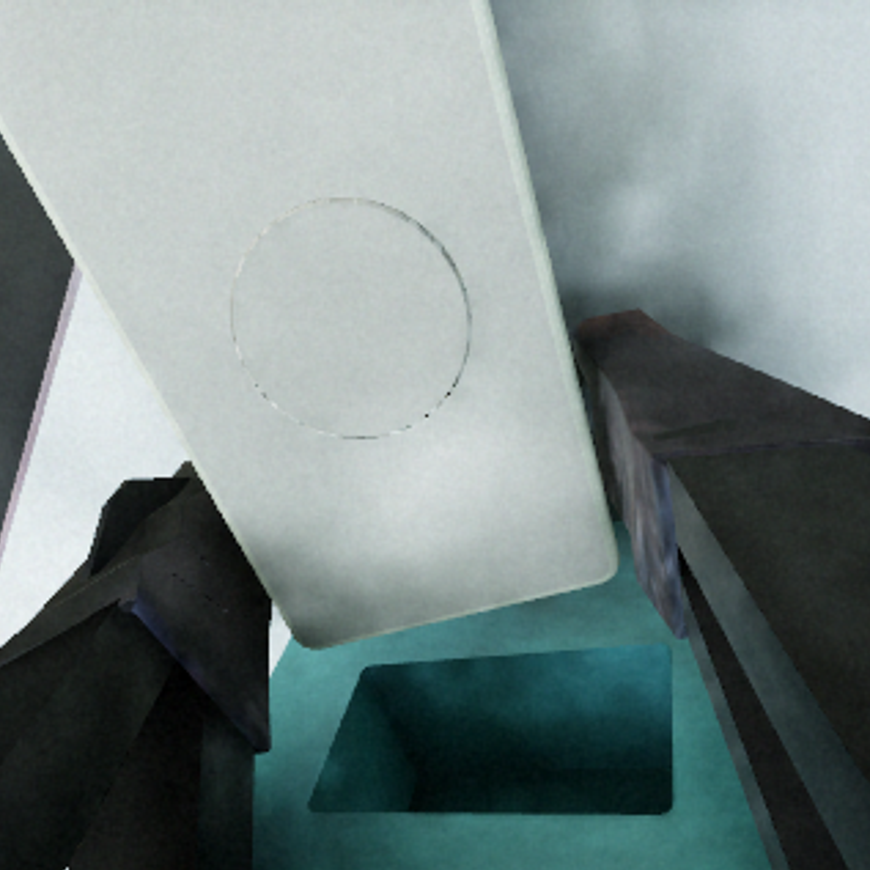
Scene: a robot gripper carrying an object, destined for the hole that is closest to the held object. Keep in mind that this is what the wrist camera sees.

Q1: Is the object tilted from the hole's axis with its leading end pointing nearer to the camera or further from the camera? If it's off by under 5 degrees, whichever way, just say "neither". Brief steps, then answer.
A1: If it were straight, the object would be seen about 56° from end-on
It's seen about 57° from end-on
Its back end leans 57 - 56 = 1° further from the camera, so its leading end points nearer to the camera
Answer: neither

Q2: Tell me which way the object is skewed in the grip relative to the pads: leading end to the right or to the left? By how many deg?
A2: 1 degree right

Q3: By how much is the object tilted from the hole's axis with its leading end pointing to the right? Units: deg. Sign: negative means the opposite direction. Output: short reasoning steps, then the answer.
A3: Leading end at (457, 567)
50 mm back along its center line: (272, 115)
If it were straight, that would be at (278, 113)
The difference has a component of 6.0 px to the left
At about 11.72 px/mm, that's 6.0 / 11.72 = 0.5 mm
Its back end leans asin(0.5 / 50) = 1° that way, so its leading end points to the right
Answer: 1

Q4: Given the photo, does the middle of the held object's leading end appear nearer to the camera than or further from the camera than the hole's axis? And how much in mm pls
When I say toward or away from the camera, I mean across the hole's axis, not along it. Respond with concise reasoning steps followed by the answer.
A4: Leading end at (457, 567), hole at (489, 726)
Gap along the axis ≈ 12.8 mm
Pushed straight in, it lands at (488, 644)
Its miss has a component of 76.2 px further from the camera
Scale that way ≈ 5.75 px/mm
Offset = 76.2 / 5.75 = 13.3 mm
Answer: 13.3 mm further

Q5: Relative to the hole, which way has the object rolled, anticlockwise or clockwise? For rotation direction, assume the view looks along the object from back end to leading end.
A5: Anticlockwise

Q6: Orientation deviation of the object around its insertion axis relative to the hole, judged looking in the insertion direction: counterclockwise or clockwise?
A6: counterclockwise

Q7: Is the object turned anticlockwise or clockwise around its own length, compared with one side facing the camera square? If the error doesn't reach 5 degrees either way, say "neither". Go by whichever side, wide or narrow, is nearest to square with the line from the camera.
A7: Clockwise

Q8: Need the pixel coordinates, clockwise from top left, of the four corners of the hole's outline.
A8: (363, 665), (671, 642), (673, 815), (304, 812)

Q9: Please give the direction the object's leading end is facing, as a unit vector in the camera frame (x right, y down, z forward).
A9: [0.34, 0.79, 0.51]
